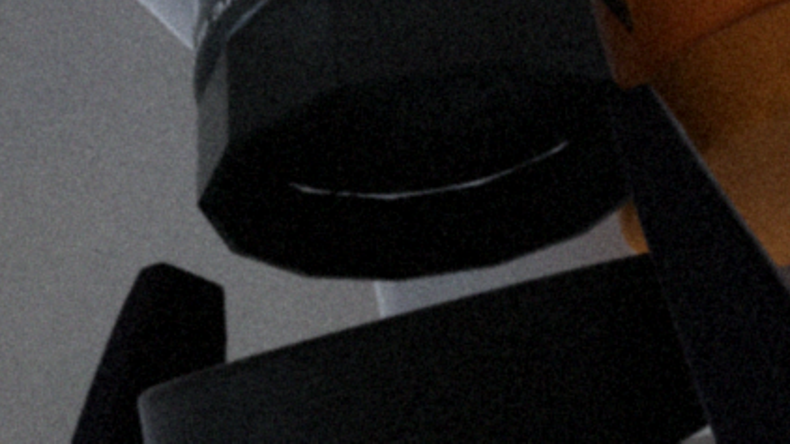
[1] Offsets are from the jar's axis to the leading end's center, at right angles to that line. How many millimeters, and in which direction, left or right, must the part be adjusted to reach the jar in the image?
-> 5.6 mm, right

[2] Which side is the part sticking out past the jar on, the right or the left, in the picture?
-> left

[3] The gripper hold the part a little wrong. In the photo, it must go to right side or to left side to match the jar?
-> Right side

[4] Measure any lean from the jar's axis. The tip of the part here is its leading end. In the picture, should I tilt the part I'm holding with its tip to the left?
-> No

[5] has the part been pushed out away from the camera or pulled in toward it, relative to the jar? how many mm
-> pushed out away from the camera, 3.6 mm

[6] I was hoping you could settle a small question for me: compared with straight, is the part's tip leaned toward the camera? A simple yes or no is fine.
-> Yes

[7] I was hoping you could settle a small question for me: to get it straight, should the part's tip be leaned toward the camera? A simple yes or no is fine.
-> No
